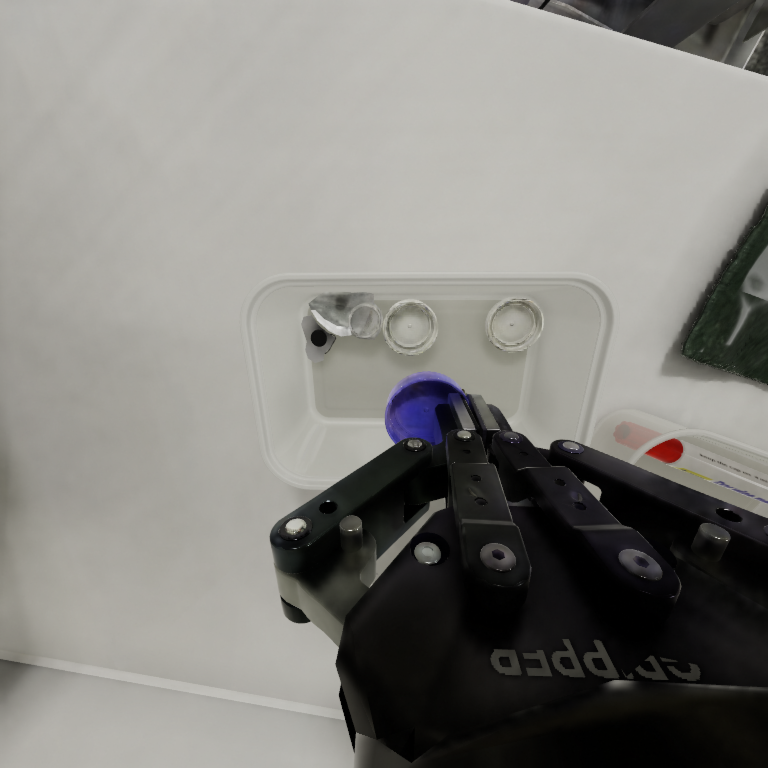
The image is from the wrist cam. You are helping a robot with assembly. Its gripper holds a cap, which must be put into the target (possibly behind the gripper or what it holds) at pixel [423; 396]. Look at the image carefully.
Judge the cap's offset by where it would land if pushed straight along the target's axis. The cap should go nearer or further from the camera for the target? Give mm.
Nearer, 5 mm.
